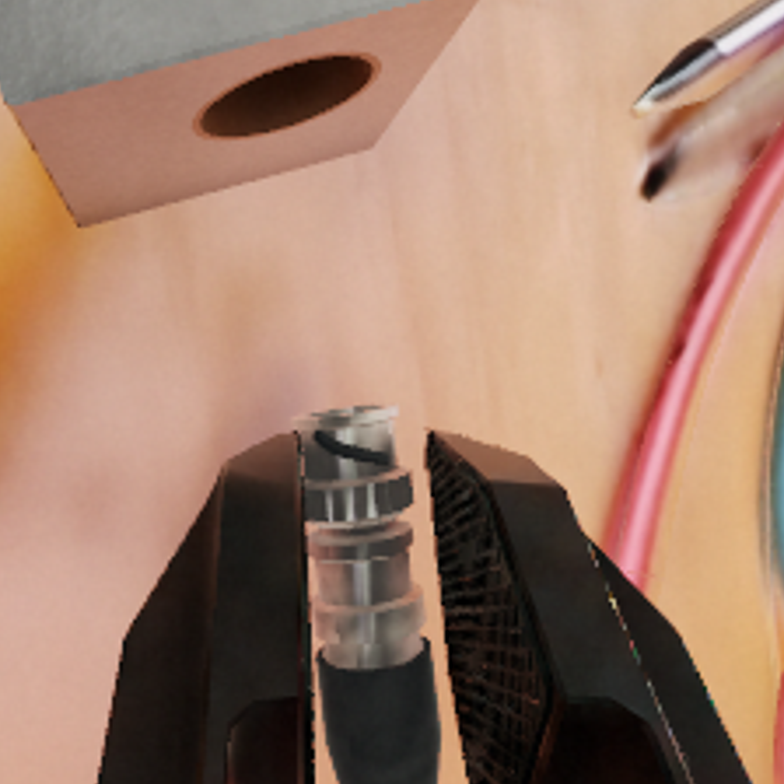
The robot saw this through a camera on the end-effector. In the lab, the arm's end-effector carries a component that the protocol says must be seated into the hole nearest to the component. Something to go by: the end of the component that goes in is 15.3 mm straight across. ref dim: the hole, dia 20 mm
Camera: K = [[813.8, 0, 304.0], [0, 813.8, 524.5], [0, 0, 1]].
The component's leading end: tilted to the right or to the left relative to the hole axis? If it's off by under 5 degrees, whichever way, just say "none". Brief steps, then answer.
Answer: Leading end at [344, 411]
30 mm back along its center line: [371, 641]
If it were straight, that would be at [407, 635]
The difference has a component of 36.3 px to the left
At about 7.72 px/mm, that's 36.3 / 7.72 = 4.7 mm
Its rear end leans asin(4.7 / 30) = 9° that way, so its leading end points to the right
=> Right
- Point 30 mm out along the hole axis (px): [359, 363]
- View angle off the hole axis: 73 degrees
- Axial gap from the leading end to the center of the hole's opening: 35.1 mm
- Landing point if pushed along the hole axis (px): [260, 116]
